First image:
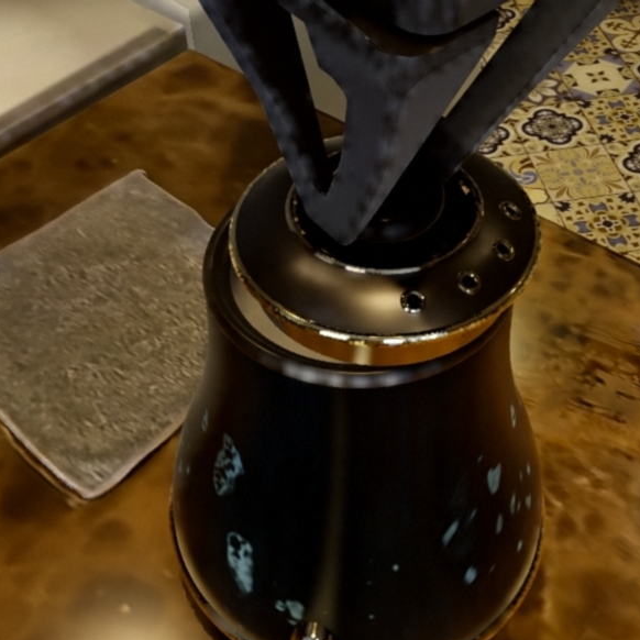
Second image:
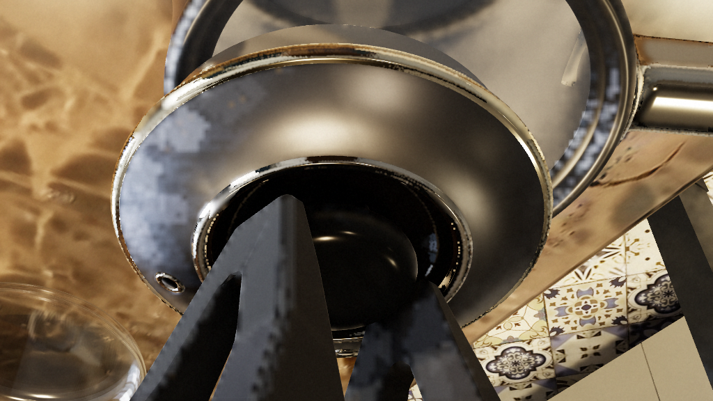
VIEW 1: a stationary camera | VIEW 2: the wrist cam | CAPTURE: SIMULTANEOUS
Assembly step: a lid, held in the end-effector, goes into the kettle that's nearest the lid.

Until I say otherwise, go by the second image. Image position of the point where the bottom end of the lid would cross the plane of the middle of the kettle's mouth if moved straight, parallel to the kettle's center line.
(333, 150)
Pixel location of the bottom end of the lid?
(333, 176)
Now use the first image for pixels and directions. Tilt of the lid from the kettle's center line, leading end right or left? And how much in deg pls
0°
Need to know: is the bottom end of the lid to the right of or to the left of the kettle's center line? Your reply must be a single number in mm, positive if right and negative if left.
+6.4
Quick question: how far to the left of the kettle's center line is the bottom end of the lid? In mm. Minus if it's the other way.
-6.4
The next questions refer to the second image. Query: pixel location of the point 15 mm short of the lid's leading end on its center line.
(333, 232)
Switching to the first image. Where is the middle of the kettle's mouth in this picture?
(357, 254)
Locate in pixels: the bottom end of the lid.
(379, 267)
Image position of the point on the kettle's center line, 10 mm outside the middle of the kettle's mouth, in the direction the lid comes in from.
(358, 227)
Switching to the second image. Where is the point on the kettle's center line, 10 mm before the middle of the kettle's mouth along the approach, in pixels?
(402, 156)
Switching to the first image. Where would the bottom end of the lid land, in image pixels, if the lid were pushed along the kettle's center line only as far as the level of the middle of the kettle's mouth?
(378, 287)
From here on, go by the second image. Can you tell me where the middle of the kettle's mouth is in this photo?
(399, 122)
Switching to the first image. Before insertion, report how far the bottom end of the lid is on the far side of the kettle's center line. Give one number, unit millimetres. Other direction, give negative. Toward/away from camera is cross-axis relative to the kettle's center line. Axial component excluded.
-13.3
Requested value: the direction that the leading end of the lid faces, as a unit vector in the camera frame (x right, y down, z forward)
[0.07, 0.60, 0.80]
